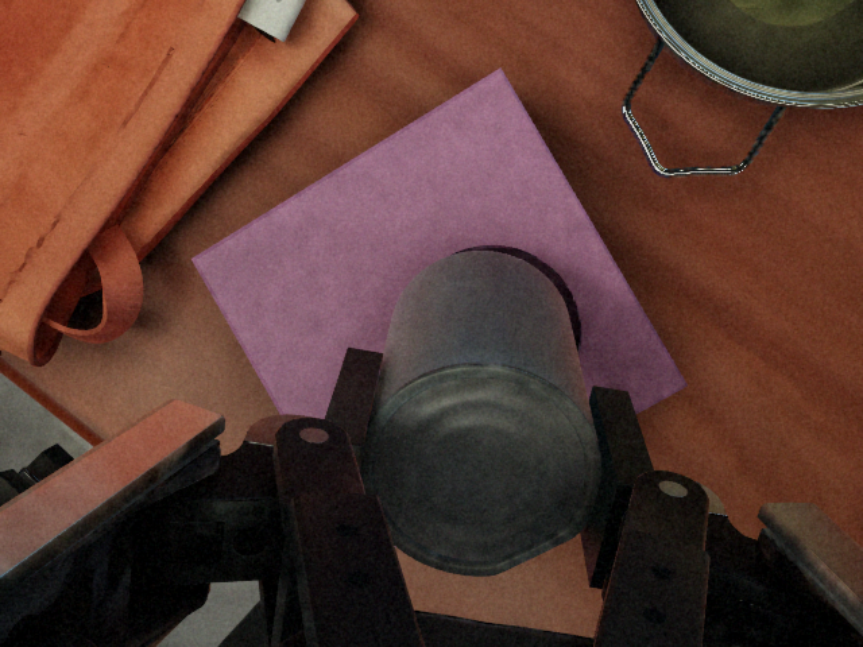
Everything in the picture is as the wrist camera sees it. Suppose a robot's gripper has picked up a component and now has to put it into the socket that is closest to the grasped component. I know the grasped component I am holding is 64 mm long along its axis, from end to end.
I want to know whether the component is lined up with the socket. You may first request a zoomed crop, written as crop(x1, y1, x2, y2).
crop(320, 190, 680, 550)
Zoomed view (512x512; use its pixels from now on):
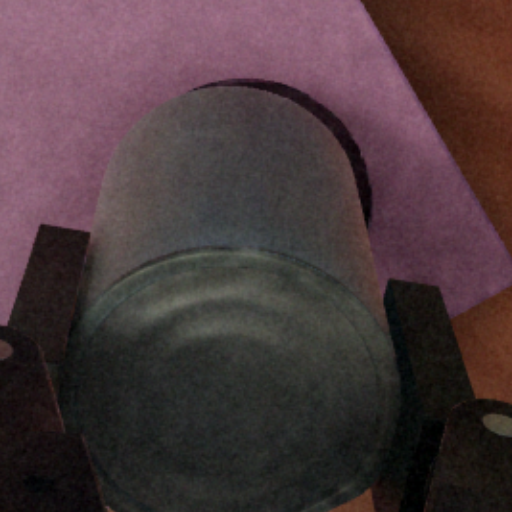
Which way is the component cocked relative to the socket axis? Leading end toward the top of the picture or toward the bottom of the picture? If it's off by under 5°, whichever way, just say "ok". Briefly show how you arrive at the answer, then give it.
Leading end at [228, 207]
50 mm back along its center line: [227, 353]
If it were straight, that would be at [200, 226]
The difference has a component of 130.1 px toward the bottom of the picture
At about 7.58 px/mm, that's 130.1 / 7.58 = 17.2 mm
Its rear end leans asin(17.2 / 50) = 20° that way, so its leading end points toward the top of the picture
Final answer: up
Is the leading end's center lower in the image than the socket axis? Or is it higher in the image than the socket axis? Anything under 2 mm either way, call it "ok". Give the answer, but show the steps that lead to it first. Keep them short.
Leading end at [228, 207], socket at [243, 206]
Gap along the axis ≈ 7.9 mm
Pushed straight in, it lands at [231, 205]
Its miss has a component of 1.0 px toward the top of the picture
Scale that way ≈ 5.82 px/mm
Offset = 1.0 / 5.82 = 0.2 mm
Final answer: ok
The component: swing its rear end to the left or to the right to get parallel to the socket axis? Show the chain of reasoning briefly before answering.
Leading end at [228, 207]
50 mm back along its center line: [227, 353]
If it were straight, that would be at [200, 226]
The difference has a component of 25.4 px to the right
At about 7.59 px/mm, that's 25.4 / 7.59 = 3.3 mm
Its rear end leans asin(3.3 / 50) = 4° that way, so its leading end points to the left
Final answer: left
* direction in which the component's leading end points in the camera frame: [0.05, -0.38, 0.92]
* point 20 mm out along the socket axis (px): [235, 212]
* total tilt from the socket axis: 20°
